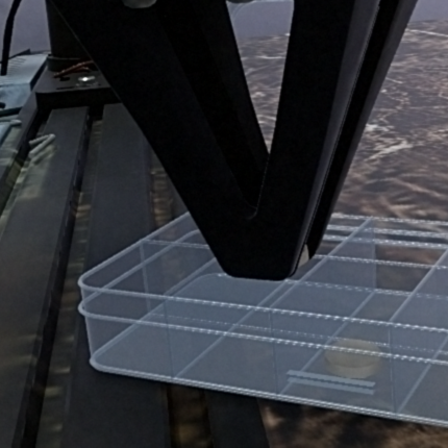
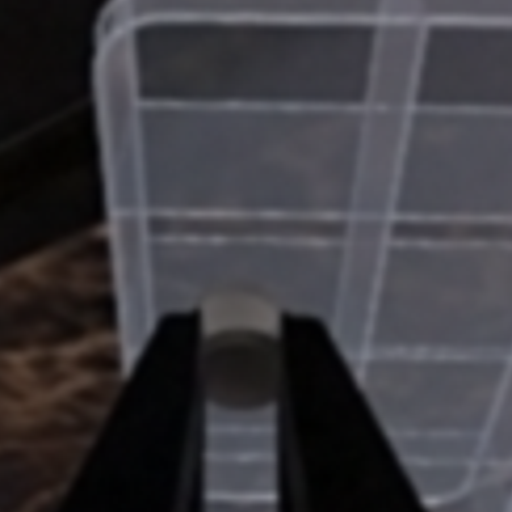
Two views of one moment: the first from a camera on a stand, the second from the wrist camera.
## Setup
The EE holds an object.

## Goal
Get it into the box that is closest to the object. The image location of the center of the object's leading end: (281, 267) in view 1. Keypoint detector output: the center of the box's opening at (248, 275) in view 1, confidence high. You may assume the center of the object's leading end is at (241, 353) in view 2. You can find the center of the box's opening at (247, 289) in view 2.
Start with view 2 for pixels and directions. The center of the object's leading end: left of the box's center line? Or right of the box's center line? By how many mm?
0.7 mm left
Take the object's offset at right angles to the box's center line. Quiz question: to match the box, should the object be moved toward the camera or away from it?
Toward it
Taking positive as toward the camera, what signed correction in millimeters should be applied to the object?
+8.4 mm
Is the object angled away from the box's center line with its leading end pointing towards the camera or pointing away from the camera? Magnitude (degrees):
4° away
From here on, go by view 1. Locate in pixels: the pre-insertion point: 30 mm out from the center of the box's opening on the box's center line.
(236, 142)
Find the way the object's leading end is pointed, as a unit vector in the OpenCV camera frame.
[0.15, 0.97, 0.20]
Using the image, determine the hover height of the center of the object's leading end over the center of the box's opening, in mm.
2.9
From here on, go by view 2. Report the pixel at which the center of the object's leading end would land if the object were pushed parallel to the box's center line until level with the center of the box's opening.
(241, 333)
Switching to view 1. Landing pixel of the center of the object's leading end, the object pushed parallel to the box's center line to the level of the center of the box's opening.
(282, 280)
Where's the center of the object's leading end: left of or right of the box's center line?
right
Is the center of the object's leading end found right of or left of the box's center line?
right
